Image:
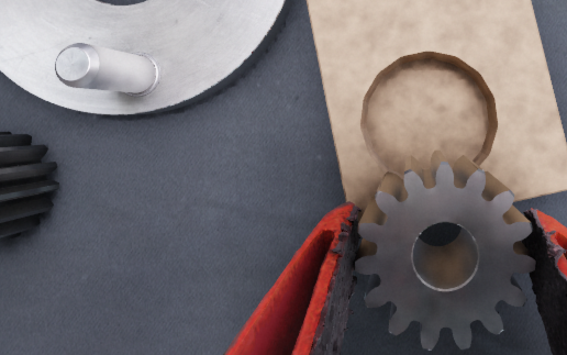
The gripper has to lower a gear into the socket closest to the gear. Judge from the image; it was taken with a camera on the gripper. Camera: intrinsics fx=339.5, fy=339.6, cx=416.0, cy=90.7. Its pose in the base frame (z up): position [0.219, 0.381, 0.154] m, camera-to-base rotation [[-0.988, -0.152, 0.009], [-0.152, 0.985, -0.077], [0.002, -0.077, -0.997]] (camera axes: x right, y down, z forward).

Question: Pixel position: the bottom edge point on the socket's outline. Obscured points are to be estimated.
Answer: (429, 189)

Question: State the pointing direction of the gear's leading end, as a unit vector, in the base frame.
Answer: [0.01, -0.02, -1.00]

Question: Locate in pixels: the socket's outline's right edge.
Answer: (498, 119)

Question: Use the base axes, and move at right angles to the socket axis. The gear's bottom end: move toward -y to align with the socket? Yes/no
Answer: Yes

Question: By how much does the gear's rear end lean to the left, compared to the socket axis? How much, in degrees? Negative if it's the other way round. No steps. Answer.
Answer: 0

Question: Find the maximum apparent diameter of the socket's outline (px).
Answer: 137 px

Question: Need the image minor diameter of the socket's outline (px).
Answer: 136 px

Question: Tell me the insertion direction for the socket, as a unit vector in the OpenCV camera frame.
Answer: [0.00, 0.08, 1.00]

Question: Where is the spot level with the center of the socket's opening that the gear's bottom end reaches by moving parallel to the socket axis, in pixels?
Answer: (437, 217)

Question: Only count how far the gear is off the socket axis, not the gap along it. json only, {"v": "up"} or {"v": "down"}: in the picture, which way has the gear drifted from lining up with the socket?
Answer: {"v": "down"}

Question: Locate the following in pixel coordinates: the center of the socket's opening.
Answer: (429, 119)

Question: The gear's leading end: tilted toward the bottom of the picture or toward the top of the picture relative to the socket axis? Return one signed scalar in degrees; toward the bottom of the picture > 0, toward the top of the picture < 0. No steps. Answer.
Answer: -1

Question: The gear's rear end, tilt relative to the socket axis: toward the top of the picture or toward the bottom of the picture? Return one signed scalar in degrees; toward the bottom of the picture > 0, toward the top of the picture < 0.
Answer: 1

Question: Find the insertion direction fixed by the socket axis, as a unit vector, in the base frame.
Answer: [0.00, 0.00, -1.00]

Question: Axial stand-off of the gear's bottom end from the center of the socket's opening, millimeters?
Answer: Unclear when looking along the axis: about 0 to 11 mm. A look from the side would settle it.

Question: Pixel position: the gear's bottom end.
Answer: (437, 220)
